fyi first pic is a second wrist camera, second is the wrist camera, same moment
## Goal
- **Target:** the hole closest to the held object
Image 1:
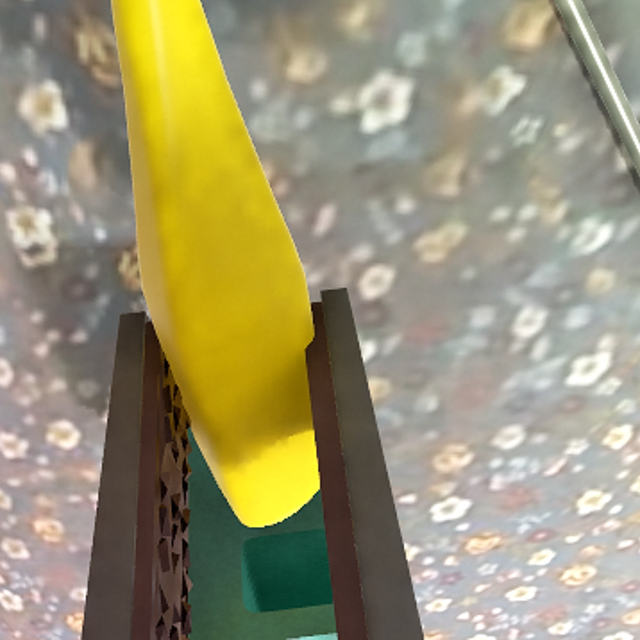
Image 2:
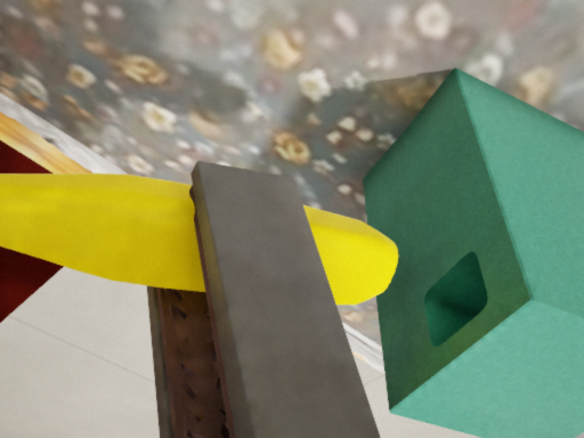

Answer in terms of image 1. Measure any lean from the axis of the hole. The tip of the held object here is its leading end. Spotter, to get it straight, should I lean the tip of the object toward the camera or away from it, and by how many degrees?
Toward the camera, 12.8°
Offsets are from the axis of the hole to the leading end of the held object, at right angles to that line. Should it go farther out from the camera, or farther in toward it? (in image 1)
Farther in toward the camera, 3.9 mm.
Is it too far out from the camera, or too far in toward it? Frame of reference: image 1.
Too far out from the camera, 3.9 mm.
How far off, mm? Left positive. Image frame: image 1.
0.8 mm
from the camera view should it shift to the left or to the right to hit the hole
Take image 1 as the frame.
to the right
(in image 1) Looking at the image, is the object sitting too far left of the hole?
Yes
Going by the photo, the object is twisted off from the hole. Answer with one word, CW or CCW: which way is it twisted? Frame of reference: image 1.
CCW
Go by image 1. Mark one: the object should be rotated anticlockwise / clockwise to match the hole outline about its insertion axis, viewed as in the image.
clockwise
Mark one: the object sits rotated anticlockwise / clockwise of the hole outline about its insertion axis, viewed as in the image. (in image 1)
anticlockwise
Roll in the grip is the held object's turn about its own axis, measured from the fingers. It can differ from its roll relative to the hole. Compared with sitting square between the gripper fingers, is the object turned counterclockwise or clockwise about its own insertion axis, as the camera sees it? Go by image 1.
Counterclockwise
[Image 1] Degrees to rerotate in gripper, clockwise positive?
+27.2°
